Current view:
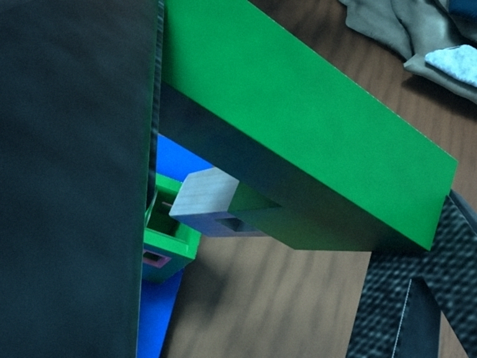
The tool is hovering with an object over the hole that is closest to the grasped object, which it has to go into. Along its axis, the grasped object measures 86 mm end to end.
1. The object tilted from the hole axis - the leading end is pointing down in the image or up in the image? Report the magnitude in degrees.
Up, 13 degrees
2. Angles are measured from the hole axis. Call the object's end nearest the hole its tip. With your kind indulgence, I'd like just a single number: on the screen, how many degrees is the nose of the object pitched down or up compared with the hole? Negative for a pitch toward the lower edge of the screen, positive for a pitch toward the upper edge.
+13°
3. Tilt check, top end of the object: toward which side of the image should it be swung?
Left
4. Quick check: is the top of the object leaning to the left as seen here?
No.
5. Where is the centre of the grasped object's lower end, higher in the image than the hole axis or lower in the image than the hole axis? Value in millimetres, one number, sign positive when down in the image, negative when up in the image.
6.6
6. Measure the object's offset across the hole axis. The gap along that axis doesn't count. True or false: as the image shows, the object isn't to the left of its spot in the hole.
False
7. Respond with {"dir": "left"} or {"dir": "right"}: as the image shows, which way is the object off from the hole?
{"dir": "left"}
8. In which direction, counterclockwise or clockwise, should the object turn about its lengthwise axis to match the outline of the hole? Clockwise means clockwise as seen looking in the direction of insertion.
Counterclockwise
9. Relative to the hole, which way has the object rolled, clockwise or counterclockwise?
Clockwise
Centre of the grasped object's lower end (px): [190, 206]
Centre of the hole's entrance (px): [172, 214]
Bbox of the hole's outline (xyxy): [143, 186, 199, 243]
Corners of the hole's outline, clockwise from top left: [157, 186], [199, 201], [188, 243], [143, 228]
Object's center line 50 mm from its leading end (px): [285, 194]
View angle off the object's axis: 25 degrees
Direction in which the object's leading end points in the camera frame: [-0.49, 0.10, 0.86]
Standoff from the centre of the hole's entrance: 30.0 mm
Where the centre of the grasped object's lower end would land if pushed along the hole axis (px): [166, 232]
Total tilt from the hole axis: 16 degrees
